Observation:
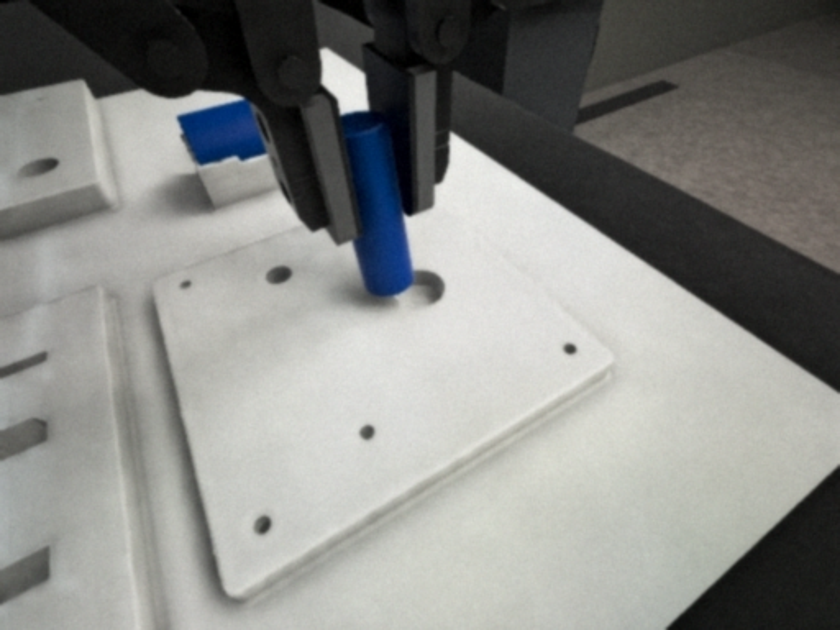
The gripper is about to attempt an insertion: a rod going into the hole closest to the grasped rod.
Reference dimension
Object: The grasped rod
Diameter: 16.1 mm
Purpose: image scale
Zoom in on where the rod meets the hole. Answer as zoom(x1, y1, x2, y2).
zoom(210, 50, 540, 380)
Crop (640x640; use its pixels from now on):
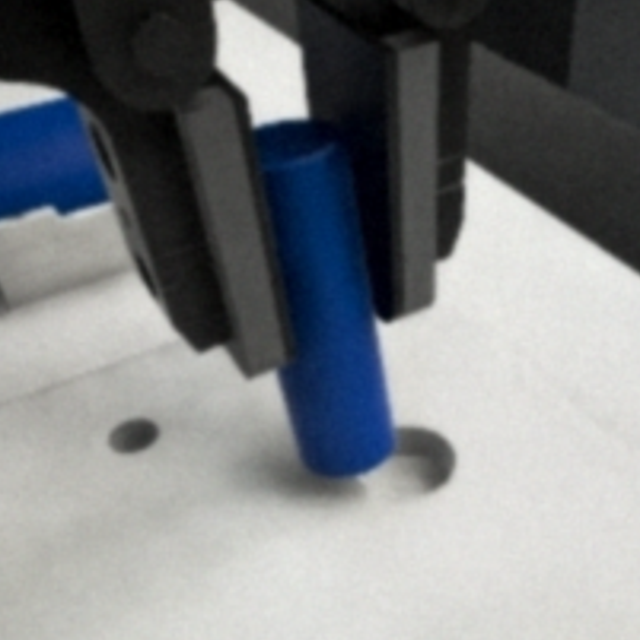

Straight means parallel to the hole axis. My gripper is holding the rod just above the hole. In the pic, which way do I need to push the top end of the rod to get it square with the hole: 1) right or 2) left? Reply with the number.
1

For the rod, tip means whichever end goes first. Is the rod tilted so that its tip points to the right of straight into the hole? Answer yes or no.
yes

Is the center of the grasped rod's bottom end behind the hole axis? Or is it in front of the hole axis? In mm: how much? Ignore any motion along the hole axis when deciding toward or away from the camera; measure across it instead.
In front, 2 mm

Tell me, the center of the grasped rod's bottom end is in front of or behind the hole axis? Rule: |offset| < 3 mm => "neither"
neither

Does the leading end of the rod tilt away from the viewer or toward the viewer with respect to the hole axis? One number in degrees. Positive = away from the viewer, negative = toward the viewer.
-5

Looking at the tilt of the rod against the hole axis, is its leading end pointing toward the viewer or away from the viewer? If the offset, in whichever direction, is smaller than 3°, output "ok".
Toward

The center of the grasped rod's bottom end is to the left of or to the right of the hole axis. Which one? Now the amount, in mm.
Left, 9 mm

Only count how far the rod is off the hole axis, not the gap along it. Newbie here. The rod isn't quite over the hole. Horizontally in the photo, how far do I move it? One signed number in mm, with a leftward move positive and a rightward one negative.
-9 mm

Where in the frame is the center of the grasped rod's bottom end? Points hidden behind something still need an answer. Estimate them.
(347, 447)

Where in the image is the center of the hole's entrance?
(404, 459)

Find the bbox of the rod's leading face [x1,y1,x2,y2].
[299, 417, 396, 480]

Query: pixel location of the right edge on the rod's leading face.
(396, 440)

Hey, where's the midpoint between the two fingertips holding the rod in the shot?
(306, 268)

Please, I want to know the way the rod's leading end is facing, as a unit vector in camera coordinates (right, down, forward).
[0.12, 0.72, 0.69]

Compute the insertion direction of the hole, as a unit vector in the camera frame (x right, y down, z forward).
[0.04, 0.67, 0.75]

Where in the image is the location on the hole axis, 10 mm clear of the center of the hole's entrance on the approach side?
(402, 416)

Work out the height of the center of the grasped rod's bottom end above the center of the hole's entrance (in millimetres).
6 mm

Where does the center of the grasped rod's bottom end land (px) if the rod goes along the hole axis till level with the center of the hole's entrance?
(351, 471)
